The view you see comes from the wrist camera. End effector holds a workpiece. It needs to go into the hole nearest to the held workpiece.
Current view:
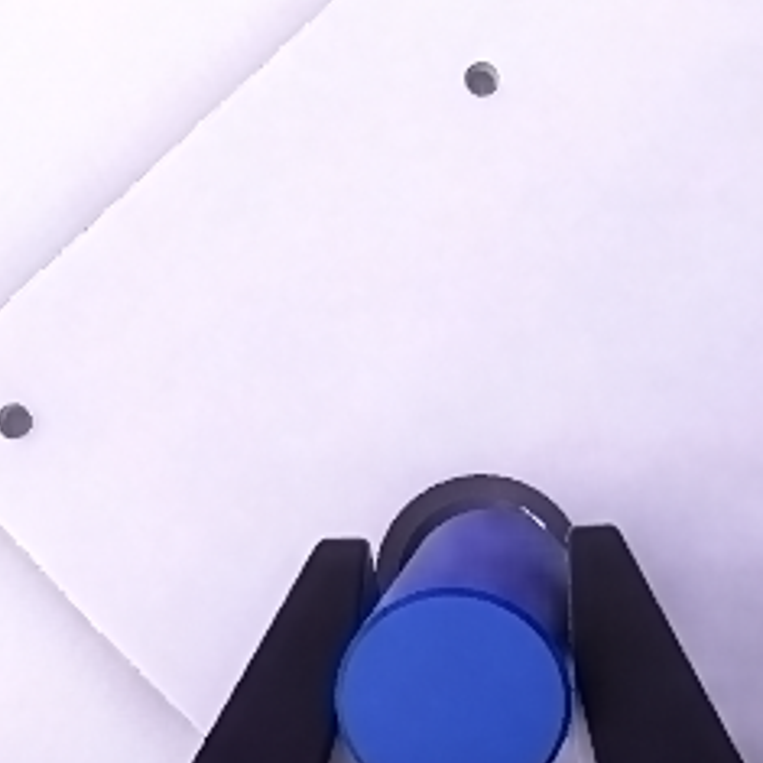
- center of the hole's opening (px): [481, 578]
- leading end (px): [491, 591]
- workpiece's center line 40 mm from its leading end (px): [462, 675]
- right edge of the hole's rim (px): [564, 577]
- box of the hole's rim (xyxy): [398, 497, 563, 658]
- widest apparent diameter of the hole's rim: 166 px
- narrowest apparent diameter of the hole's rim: 161 px
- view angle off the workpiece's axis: 10°
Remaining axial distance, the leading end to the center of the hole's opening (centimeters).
Unclear from nearly end-on: roughly 0.00 to 1.90 cm. A side view would help.
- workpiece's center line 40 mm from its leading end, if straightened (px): [537, 640]
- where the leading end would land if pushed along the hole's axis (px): [478, 577]
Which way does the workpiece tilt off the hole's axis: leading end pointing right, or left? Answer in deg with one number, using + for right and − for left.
8
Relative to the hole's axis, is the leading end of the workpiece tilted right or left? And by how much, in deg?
right, 8°
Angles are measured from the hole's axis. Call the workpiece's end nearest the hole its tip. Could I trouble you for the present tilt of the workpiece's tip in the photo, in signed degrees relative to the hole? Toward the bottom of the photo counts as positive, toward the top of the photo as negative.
-4°
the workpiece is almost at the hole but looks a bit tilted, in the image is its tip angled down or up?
its tip is angled up.
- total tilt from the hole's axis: 9°
